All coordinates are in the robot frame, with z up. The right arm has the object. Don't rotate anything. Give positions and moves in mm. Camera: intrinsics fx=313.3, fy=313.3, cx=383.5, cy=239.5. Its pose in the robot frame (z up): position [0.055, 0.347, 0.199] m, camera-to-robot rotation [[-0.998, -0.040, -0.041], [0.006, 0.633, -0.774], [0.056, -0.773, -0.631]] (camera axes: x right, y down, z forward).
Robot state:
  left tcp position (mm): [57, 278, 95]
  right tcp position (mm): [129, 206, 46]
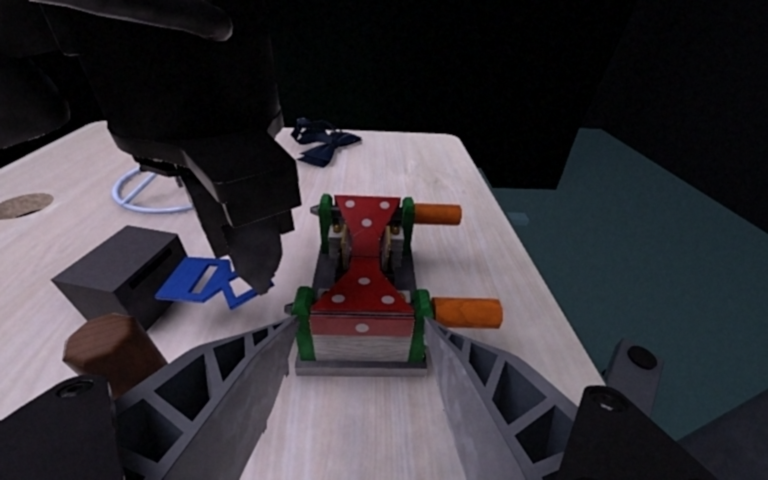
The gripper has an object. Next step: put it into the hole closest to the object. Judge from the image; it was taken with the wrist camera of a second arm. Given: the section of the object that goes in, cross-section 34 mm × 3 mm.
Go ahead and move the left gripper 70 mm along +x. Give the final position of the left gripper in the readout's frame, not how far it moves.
[127, 278, 95]

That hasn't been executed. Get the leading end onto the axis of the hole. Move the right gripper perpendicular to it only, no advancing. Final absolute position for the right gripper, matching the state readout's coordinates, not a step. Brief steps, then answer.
Now at [129, 206, 46]
Move by [-1, -5, 0]
x: 129 - 1 = 128
y: 206 - 5 = 201
z: 46 + 0 = 46
Answer: [128, 201, 46]
